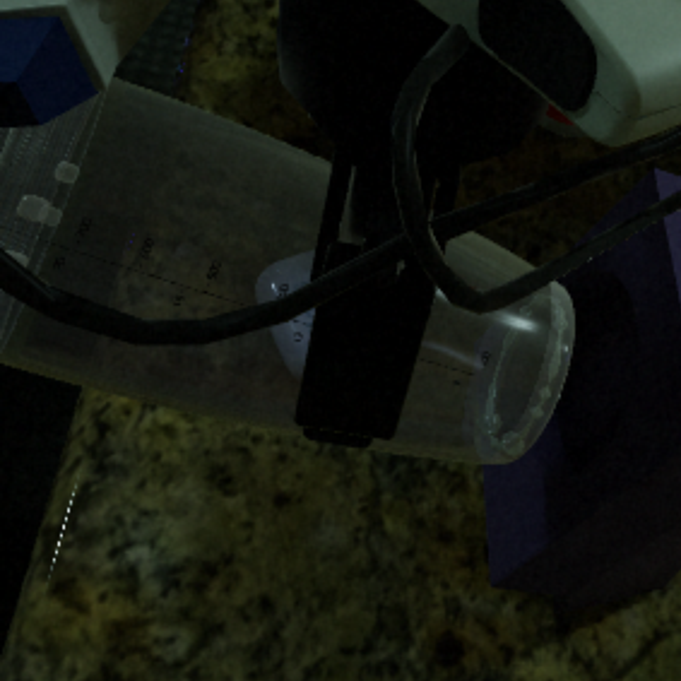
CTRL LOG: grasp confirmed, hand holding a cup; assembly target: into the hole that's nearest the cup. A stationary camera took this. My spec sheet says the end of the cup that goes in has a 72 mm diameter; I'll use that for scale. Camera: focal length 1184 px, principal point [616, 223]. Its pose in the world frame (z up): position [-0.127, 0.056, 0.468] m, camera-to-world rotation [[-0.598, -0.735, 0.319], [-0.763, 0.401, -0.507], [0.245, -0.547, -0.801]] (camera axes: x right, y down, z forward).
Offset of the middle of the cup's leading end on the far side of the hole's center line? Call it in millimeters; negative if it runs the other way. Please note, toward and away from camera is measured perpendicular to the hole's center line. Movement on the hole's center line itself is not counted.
+11.7
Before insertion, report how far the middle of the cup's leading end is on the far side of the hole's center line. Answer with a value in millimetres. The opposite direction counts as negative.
+11.7
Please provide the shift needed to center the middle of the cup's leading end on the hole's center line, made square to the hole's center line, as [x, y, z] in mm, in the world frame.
[-3.9, -2.9, 11.7]
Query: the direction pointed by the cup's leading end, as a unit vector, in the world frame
[-0.65, -0.71, -0.27]
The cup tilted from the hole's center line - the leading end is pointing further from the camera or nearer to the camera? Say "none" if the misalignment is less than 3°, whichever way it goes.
Nearer
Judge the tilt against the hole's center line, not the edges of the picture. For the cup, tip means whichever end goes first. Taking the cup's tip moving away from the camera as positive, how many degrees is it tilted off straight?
-9°
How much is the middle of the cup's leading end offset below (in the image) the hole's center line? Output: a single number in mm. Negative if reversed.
+5.0
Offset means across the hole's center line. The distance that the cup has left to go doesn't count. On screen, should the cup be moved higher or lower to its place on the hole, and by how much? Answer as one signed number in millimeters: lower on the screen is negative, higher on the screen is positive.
+5.0 mm
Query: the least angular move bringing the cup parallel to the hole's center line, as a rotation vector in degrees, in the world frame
[3, -6, 9]
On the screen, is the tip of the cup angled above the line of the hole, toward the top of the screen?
No
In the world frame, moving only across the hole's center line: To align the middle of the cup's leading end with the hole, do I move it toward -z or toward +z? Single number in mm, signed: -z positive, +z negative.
-11.7
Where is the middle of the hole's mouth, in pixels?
[576, 370]
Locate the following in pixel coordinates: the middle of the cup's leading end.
[534, 375]
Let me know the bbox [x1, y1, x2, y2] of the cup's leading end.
[495, 291, 578, 463]
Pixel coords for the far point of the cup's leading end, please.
[505, 369]
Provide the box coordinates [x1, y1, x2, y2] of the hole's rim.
[522, 270, 638, 474]
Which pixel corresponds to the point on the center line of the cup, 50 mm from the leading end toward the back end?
[406, 332]
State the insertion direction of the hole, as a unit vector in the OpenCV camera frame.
[0.81, 0.26, 0.53]
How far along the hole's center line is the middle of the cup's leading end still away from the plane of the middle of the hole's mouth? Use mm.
9.6 mm
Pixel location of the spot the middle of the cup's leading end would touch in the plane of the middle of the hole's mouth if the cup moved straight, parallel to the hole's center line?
[557, 380]
